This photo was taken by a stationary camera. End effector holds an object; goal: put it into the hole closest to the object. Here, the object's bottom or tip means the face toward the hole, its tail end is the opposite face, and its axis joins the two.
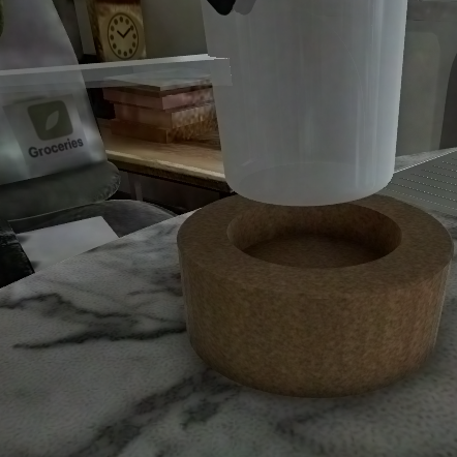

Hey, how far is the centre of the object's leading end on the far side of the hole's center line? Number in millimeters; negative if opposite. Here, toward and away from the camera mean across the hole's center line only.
-2.9
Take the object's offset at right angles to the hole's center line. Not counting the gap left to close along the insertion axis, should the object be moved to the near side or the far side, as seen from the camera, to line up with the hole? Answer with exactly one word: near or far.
far
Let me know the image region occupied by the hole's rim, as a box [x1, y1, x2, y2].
[227, 199, 401, 268]
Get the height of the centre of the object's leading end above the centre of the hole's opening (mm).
14.7
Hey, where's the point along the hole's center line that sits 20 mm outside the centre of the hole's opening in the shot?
(317, 159)
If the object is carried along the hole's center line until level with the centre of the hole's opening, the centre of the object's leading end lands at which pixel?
(307, 233)
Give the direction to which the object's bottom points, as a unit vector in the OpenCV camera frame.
[0.04, 0.84, 0.54]
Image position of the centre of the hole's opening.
(314, 229)
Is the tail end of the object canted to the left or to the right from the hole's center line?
Left
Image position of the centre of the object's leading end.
(309, 182)
